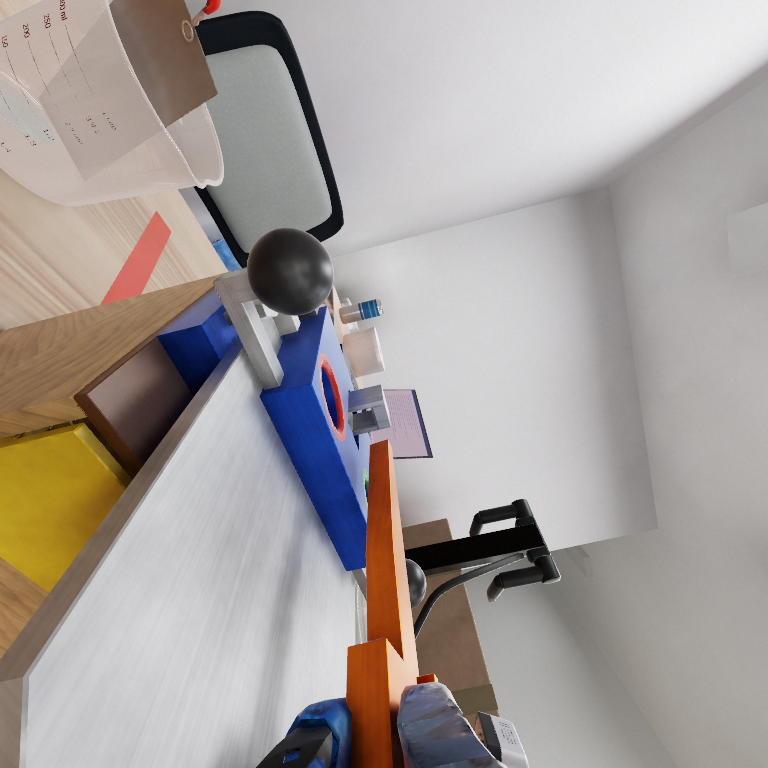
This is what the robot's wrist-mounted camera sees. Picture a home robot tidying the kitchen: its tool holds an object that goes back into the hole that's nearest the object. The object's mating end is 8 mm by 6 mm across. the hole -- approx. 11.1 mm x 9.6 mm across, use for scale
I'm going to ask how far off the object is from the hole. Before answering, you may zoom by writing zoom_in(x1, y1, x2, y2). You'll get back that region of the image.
zoom_in(310, 380, 430, 500)
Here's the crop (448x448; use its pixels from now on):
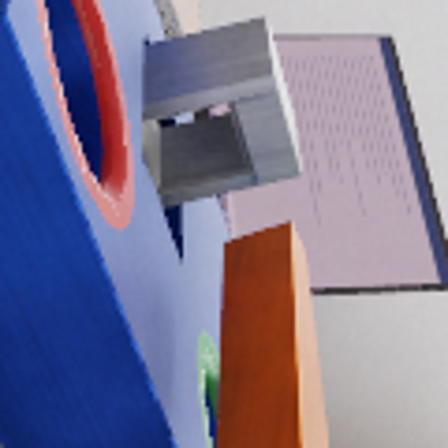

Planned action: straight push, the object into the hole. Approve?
Not yet. Twist the object 7 degrees clockwise, as seen from its tail end. Shift the object 7 mm left. Then slide it straight in.

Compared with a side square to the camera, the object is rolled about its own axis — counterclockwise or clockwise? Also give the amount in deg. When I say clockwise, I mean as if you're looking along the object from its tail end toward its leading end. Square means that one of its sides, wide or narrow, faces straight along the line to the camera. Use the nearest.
17 degrees counterclockwise
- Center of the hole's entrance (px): x=193, y=148
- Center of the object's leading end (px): x=264, y=246
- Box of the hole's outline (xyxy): [137, 105, 247, 189]
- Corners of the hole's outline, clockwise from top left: x=137, y=126, x=228, y=105, x=247, y=169, x=159, y=189
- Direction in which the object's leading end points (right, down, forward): [-0.06, -0.50, 0.86]
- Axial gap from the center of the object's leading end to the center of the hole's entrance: 20 mm
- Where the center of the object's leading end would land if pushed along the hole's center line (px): x=253, y=140
